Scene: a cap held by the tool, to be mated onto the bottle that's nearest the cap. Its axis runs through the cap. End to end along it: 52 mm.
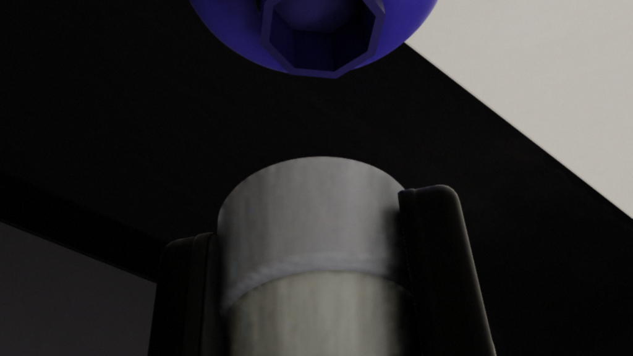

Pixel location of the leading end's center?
(316, 221)
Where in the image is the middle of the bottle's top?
(321, 28)
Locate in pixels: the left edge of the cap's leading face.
(219, 228)
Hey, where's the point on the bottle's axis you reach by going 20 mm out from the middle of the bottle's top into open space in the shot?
(328, 113)
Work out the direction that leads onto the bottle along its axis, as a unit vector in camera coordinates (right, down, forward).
[-0.05, -0.72, 0.70]
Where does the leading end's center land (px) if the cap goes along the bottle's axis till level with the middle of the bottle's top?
(306, 62)
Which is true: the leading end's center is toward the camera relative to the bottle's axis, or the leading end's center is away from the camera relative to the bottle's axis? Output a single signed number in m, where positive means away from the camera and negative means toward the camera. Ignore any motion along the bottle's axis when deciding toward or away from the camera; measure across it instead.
0.0061
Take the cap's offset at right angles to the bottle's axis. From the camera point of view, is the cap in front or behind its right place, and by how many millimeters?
Behind, 6.1 mm
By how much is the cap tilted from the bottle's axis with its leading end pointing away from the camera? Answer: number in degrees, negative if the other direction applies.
-3
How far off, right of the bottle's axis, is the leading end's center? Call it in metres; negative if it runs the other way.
-0.0027
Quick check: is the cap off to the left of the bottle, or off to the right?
It's off to the left.
